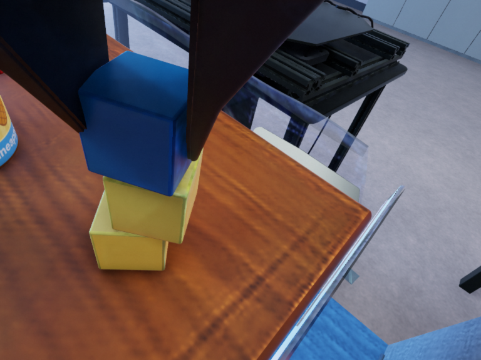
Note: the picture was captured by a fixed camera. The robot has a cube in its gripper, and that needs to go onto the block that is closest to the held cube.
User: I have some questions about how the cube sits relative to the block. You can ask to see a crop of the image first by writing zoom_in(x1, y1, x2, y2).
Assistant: zoom_in(20, 40, 230, 250)
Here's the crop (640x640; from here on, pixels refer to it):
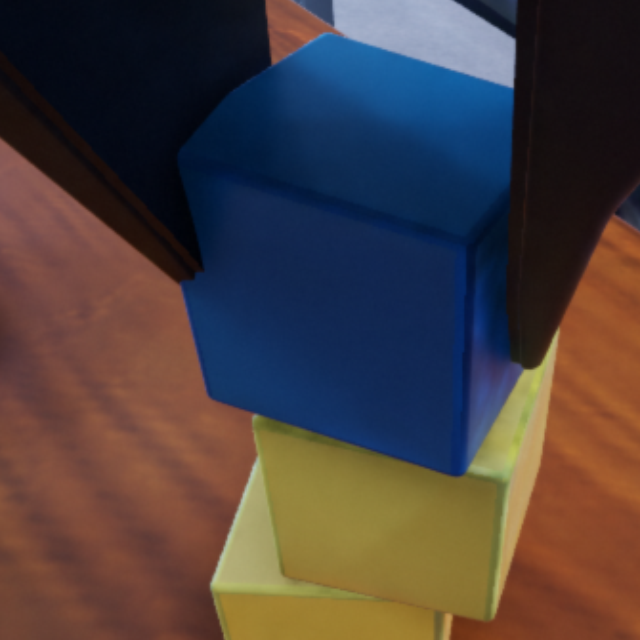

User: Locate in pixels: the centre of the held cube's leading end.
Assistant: (397, 357)

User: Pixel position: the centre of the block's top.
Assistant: (421, 363)

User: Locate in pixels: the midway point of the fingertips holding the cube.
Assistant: (402, 326)

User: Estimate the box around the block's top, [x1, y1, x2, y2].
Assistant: [243, 268, 563, 479]

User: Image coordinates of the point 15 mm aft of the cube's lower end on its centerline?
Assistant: (393, 250)

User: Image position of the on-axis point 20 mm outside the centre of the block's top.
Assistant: (421, 221)

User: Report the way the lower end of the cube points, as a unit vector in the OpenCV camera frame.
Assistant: [-0.19, 0.70, 0.69]

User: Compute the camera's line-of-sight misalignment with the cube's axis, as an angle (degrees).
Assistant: 48

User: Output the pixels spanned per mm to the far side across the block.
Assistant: 5.4

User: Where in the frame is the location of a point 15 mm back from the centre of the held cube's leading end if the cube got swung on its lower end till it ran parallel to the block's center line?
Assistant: (394, 248)

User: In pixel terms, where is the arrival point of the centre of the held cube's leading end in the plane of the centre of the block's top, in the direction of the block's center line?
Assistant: (397, 377)

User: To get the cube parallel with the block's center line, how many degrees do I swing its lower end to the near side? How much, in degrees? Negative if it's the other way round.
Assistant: 1

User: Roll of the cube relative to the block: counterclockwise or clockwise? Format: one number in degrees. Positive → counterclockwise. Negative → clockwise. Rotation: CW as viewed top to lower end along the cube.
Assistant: -8

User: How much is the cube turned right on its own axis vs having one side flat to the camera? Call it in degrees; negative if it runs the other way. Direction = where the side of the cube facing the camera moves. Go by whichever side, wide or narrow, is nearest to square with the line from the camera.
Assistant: -27

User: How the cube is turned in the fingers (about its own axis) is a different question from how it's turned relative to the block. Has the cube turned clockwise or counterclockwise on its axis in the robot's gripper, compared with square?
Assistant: clockwise

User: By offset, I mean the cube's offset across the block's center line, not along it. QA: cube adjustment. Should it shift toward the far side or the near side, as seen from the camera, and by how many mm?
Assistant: Far side, 2.6 mm

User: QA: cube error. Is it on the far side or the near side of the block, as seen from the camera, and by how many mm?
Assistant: Near side, 2.6 mm

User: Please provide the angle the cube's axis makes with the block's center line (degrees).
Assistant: 1
